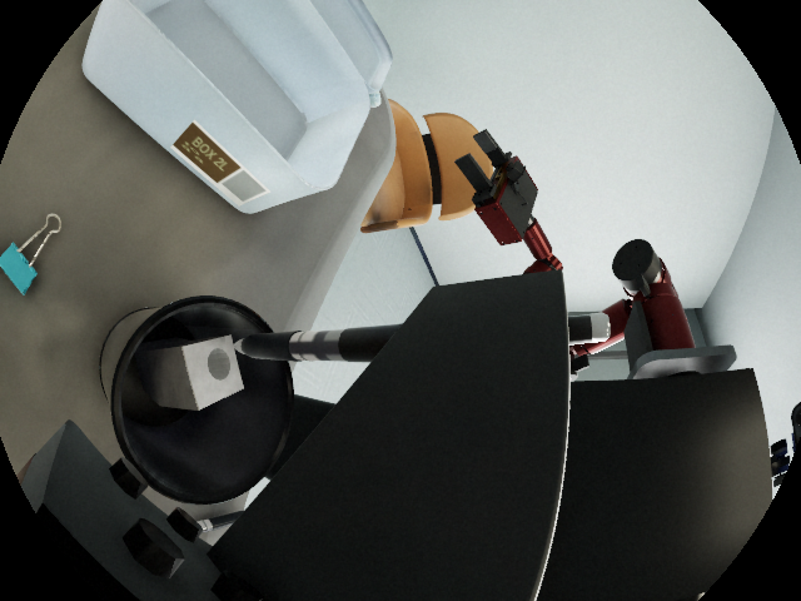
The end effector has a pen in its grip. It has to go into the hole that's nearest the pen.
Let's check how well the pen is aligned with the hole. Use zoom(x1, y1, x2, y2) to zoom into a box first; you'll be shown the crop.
zoom(190, 300, 330, 440)
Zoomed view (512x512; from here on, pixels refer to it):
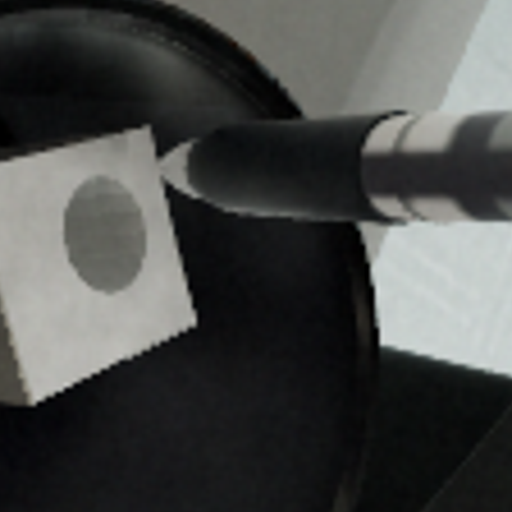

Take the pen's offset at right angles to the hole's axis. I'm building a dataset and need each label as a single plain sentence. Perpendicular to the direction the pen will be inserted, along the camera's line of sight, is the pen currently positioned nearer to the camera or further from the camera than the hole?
It is positioned further from the camera.

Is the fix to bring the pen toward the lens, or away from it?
Toward the lens, 3.5 mm.

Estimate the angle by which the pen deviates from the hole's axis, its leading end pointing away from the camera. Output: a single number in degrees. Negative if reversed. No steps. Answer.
+20

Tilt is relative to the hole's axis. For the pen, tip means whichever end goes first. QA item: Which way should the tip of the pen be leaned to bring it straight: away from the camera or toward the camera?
The tip should be leaned 20° toward the camera.

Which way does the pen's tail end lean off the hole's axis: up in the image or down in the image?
Down

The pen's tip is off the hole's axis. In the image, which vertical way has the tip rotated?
Up

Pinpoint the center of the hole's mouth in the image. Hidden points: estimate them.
(106,234)

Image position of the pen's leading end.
(166,167)

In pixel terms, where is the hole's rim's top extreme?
(98,175)

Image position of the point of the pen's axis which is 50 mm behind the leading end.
(387,168)

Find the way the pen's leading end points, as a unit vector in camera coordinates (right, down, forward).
[-0.85, 0.12, 0.52]

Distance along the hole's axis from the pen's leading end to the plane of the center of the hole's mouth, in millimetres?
10.3 mm

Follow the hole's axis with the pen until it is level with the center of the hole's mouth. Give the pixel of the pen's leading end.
(116,174)
